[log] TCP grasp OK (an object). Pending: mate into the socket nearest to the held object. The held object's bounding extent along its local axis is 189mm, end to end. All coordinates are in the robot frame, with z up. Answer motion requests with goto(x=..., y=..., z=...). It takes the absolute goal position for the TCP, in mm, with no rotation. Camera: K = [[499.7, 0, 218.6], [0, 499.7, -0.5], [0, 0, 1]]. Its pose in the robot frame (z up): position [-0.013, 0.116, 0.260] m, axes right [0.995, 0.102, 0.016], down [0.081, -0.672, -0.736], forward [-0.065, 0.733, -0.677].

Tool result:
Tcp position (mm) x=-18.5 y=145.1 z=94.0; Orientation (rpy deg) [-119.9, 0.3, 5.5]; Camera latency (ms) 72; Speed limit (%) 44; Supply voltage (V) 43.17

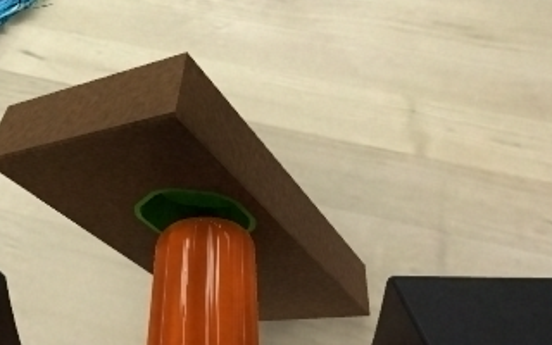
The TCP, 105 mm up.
goto(x=-18.5, y=145.1, z=199.0)
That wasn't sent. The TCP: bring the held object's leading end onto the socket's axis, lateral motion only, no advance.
goto(x=-22.3, y=145.1, z=94.1)
